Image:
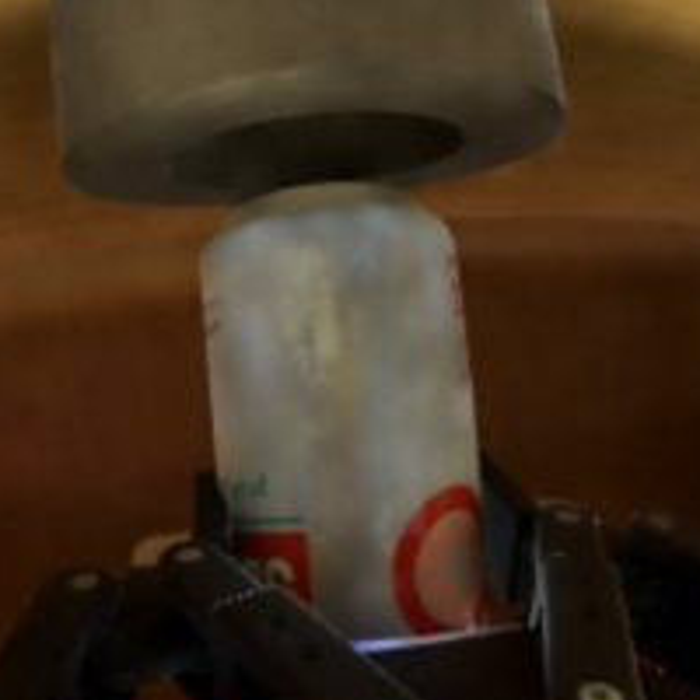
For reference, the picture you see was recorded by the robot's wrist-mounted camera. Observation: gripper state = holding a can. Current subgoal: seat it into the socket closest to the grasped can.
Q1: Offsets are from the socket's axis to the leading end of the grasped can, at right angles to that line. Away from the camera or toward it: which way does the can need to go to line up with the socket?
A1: toward

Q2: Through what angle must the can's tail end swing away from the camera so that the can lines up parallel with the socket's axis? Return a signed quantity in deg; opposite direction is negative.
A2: +10.3
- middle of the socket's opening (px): [316, 156]
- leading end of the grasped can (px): [322, 218]
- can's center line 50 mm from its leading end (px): [344, 434]
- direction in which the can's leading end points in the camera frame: [-0.09, -1.00, -0.01]
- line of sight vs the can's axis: 71.0°
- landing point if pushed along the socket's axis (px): [317, 177]
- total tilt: 10.3°
